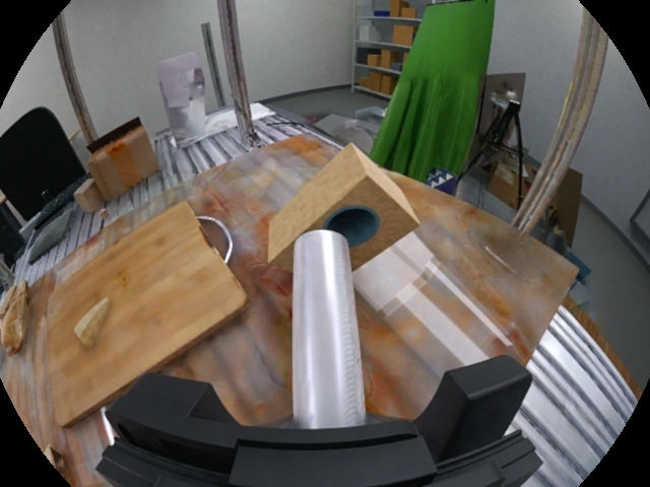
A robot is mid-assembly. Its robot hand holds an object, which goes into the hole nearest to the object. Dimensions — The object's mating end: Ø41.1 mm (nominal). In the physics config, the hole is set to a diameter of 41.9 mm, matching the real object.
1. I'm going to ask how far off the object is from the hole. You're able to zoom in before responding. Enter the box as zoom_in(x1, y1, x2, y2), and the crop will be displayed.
zoom_in(130, 117, 500, 487)
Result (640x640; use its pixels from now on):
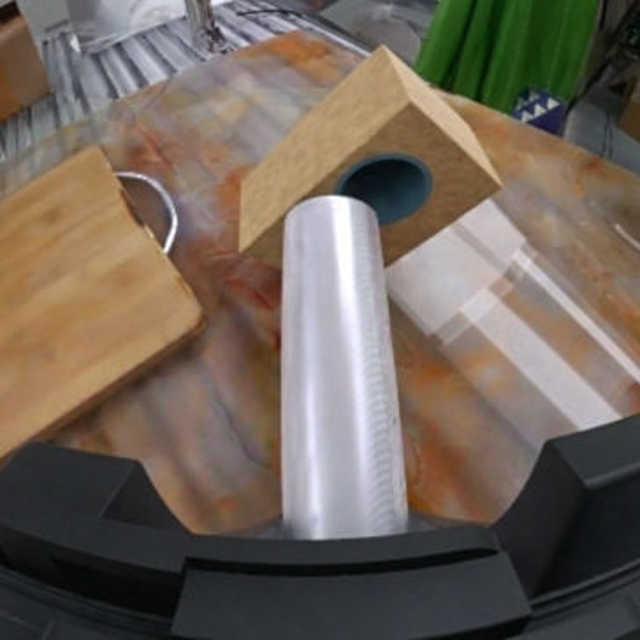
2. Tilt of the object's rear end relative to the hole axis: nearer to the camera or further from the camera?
Further
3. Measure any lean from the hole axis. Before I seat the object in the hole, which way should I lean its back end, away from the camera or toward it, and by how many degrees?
Toward the camera, by 5.0 degrees.
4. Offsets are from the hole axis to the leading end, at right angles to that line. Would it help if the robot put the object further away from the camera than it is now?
Yes
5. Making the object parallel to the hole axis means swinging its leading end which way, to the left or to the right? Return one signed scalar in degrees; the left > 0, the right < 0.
5.7
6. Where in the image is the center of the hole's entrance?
(384, 192)
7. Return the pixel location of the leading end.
(331, 223)
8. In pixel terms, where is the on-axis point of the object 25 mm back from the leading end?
(333, 273)
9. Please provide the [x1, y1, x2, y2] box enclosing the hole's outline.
[340, 158, 426, 221]
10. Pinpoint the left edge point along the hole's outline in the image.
(341, 201)
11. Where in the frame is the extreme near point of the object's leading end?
(321, 195)
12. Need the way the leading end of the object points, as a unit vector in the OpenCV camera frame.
[-0.05, -0.81, 0.58]
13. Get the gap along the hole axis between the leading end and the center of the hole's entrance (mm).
16.3
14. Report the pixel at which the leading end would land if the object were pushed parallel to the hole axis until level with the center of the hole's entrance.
(326, 197)
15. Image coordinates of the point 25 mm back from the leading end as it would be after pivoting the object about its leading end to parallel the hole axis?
(338, 269)
